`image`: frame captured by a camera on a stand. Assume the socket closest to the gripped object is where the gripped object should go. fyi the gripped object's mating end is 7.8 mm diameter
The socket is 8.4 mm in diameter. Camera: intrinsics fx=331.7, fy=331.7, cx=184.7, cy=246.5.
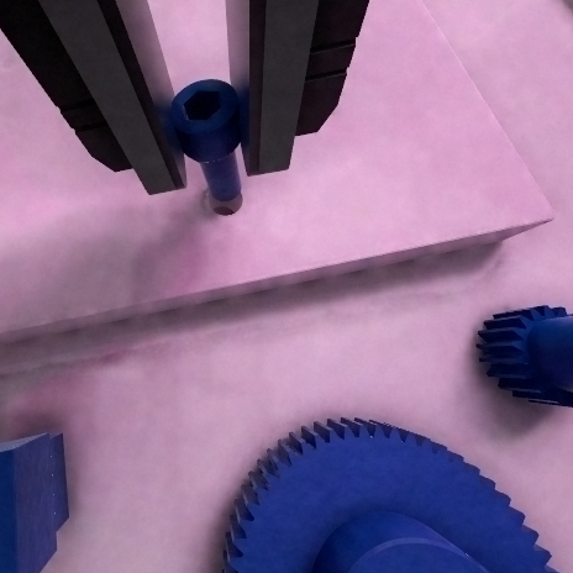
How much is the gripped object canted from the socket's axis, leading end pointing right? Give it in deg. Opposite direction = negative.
13

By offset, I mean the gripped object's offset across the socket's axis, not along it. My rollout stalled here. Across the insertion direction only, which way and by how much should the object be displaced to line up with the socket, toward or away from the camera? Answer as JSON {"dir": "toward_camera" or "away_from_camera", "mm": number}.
{"dir": "toward_camera", "mm": 1.7}

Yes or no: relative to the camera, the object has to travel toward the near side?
Yes

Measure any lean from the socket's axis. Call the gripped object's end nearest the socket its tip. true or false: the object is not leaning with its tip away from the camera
true

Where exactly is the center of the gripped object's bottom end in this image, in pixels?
(225, 188)

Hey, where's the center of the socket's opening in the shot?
(225, 199)

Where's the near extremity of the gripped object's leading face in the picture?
(223, 202)

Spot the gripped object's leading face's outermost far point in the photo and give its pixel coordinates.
(228, 174)

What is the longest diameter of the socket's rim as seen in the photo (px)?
34

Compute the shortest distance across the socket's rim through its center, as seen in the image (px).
31

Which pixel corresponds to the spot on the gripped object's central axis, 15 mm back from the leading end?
(214, 149)

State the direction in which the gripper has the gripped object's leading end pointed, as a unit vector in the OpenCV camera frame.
[0.26, 0.37, 0.89]

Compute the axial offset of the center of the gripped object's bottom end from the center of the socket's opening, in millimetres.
2.3

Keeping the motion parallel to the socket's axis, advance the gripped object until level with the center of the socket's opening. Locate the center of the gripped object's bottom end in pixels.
(225, 193)

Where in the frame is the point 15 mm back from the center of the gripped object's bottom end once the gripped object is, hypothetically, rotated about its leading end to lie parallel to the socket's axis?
(231, 151)

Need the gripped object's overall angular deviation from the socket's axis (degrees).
13
